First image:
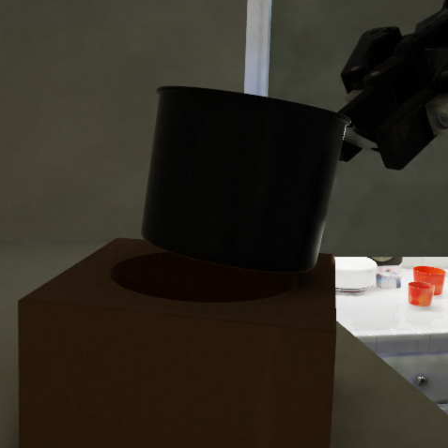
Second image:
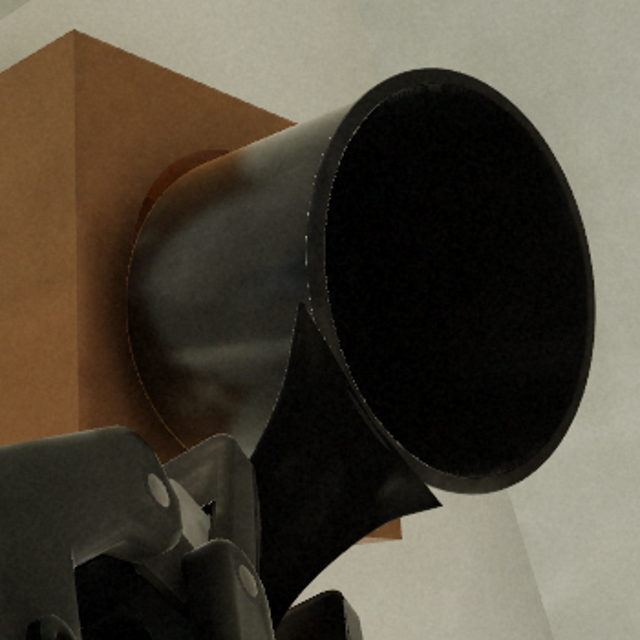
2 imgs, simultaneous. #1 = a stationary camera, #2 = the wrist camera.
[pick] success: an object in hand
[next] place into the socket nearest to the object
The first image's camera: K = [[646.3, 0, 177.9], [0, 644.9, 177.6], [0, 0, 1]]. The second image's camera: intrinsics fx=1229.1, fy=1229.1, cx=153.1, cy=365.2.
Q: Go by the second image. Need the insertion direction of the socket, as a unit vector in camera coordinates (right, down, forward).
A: [-0.68, 0.19, 0.70]

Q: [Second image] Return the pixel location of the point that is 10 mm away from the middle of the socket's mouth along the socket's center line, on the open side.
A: [282, 294]

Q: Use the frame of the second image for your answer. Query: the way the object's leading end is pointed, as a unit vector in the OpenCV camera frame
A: [-0.59, 0.09, 0.80]

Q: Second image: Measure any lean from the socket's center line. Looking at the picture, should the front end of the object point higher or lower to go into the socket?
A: lower

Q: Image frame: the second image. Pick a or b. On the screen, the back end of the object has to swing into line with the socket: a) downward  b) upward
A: b

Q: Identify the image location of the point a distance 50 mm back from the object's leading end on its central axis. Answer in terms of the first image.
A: [247, 131]

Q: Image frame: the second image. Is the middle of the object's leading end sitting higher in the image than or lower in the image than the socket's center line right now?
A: lower

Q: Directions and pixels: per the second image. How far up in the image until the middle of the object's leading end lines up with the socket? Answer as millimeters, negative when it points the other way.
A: +3.3

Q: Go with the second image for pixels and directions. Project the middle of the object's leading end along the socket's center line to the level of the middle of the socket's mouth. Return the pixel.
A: [227, 326]

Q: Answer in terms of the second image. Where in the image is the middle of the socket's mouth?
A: [249, 304]

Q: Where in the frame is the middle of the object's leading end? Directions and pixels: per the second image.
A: [250, 319]

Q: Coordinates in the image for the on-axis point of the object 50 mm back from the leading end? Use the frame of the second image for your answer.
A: [424, 286]

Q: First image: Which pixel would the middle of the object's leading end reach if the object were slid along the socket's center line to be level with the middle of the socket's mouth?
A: [225, 270]

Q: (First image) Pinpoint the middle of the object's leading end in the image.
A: [226, 253]

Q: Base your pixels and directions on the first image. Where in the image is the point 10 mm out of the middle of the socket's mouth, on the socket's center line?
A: [203, 248]

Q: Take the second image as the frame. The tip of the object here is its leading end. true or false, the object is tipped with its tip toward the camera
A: false

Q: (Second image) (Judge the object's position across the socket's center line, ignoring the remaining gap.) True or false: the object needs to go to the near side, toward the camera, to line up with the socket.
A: False

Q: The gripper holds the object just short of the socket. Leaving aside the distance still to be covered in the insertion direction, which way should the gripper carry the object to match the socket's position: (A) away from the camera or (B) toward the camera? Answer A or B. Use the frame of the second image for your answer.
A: A

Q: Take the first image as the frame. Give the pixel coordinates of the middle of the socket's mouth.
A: [203, 273]
